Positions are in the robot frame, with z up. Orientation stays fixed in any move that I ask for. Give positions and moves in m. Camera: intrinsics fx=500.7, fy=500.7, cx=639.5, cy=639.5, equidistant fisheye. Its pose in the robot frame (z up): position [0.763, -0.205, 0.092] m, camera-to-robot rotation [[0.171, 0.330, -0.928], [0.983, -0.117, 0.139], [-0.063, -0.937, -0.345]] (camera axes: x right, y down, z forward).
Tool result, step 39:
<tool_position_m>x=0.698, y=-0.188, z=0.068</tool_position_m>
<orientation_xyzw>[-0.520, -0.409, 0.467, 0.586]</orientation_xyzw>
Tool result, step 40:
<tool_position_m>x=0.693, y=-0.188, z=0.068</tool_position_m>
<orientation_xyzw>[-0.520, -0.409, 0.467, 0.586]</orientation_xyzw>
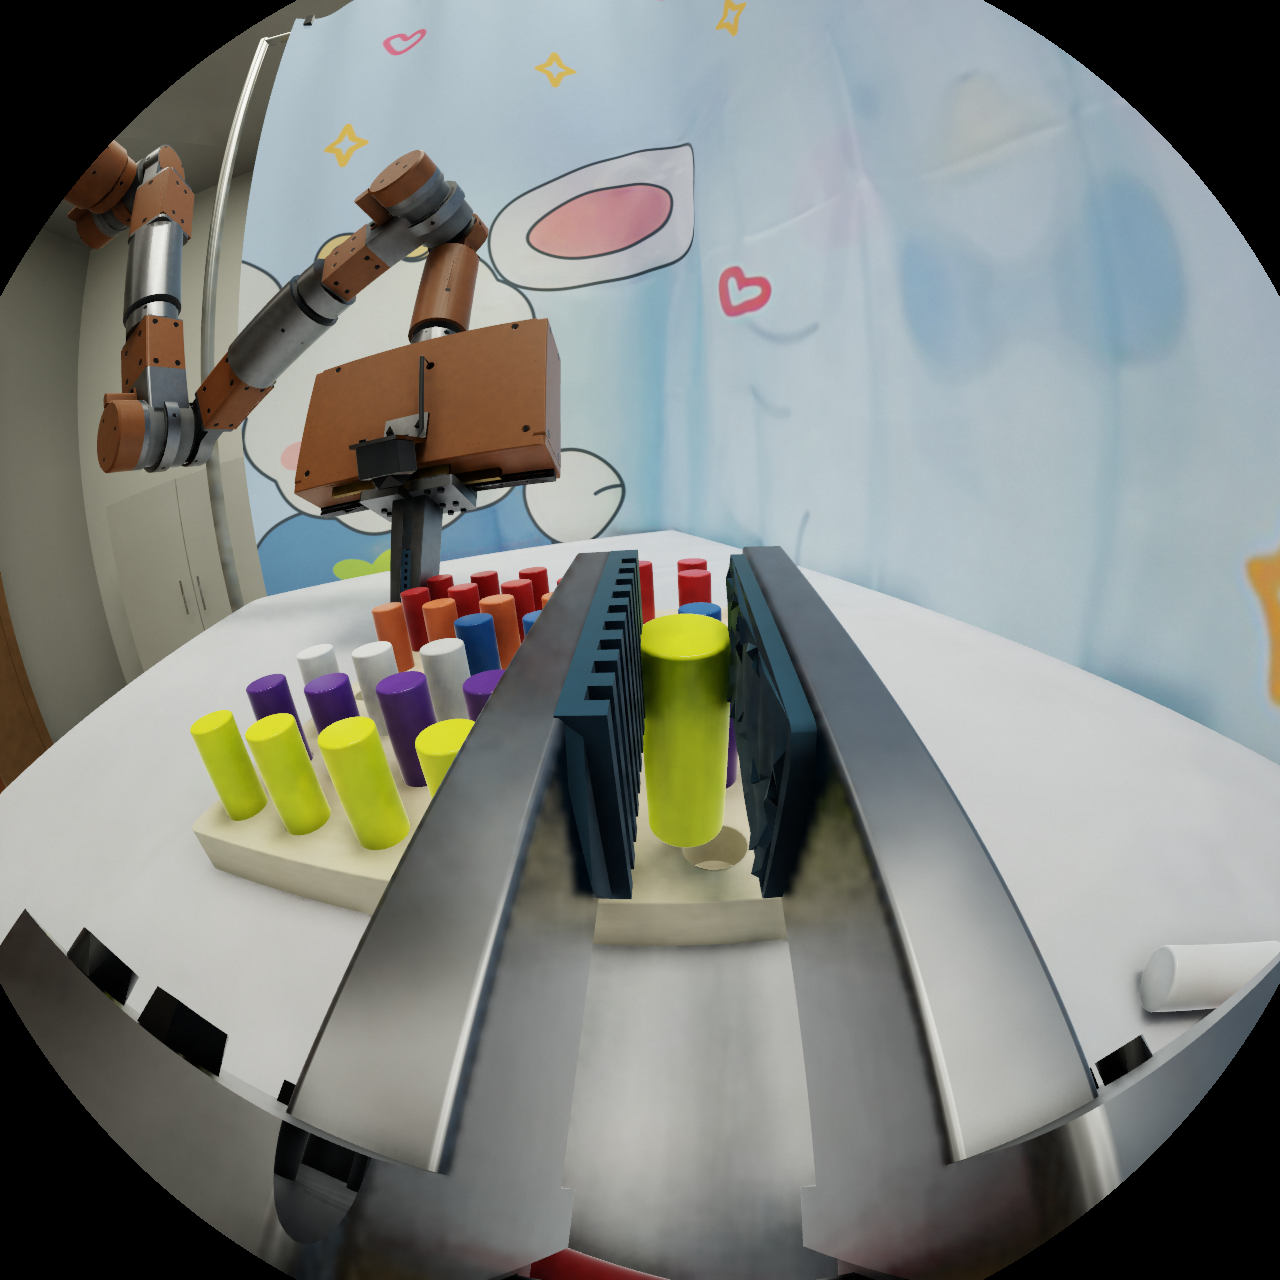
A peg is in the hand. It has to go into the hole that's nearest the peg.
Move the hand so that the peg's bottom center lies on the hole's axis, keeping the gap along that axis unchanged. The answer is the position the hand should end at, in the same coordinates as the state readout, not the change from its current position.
x=0.690, y=-0.181, z=0.068

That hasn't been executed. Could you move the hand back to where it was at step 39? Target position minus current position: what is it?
x=0.005, y=0.000, z=0.000

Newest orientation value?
[-0.520, -0.409, 0.467, 0.586]
